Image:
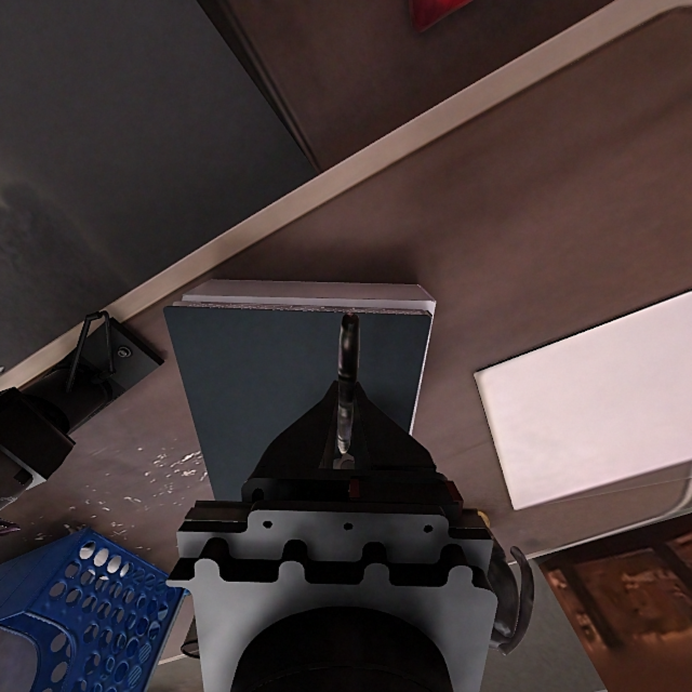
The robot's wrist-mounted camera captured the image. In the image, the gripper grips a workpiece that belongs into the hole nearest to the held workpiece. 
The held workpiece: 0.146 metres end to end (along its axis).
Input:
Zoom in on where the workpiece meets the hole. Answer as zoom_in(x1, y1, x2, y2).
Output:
zoom_in(280, 400, 390, 510)
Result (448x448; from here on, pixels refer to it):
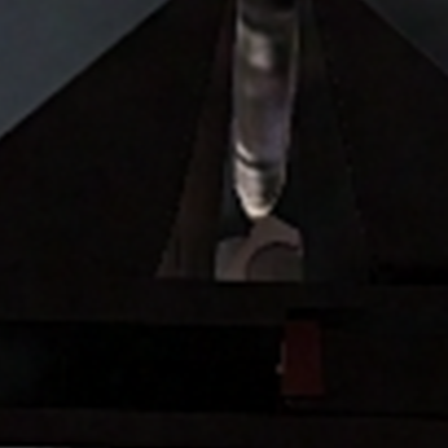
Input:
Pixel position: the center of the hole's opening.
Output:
[279, 276]
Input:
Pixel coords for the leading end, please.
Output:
[257, 212]
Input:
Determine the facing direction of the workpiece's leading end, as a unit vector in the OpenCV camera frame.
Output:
[-0.03, 0.69, 0.73]
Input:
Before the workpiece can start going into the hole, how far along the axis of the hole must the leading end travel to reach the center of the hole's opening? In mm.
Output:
32 mm
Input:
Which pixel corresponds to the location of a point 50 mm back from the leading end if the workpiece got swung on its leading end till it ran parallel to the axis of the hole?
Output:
[264, 71]
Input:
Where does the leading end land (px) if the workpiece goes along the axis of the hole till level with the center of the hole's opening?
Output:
[253, 282]
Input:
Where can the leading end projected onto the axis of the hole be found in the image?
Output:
[285, 206]
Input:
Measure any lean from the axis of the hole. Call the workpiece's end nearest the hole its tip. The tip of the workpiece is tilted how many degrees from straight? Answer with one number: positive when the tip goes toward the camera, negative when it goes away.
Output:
-5°
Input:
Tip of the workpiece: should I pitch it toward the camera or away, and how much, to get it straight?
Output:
Toward, 5°
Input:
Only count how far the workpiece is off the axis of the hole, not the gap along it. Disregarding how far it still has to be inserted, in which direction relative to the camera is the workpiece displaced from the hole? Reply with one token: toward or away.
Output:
toward
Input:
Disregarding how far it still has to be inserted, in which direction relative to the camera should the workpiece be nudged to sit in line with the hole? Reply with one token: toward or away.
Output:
away
